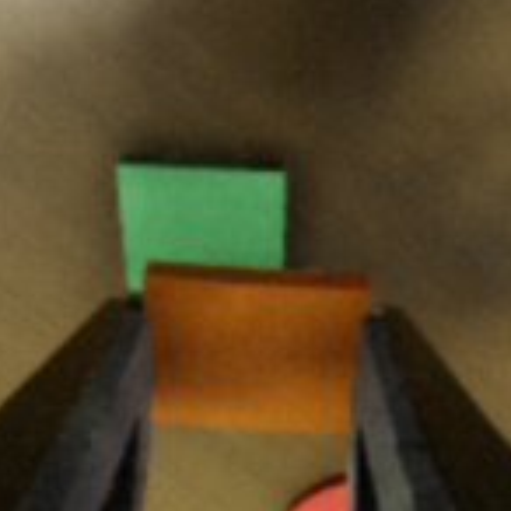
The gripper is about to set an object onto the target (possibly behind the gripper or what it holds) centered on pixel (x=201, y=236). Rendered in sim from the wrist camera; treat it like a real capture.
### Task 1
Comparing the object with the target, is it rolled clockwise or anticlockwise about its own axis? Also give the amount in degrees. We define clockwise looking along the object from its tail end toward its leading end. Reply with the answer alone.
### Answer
1 deg clockwise

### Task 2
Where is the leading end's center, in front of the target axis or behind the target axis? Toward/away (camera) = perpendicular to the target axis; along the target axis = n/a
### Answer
in front

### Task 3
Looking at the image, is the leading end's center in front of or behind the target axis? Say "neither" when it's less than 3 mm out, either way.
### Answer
in front
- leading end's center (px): (254, 344)
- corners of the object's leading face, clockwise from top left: (145, 258), (370, 272), (348, 414), (155, 401)
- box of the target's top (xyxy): [115, 163, 285, 301]
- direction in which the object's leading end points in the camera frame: [0.06, -0.44, 0.90]
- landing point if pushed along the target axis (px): (268, 197)
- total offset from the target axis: 12.8 mm
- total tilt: 1 deg
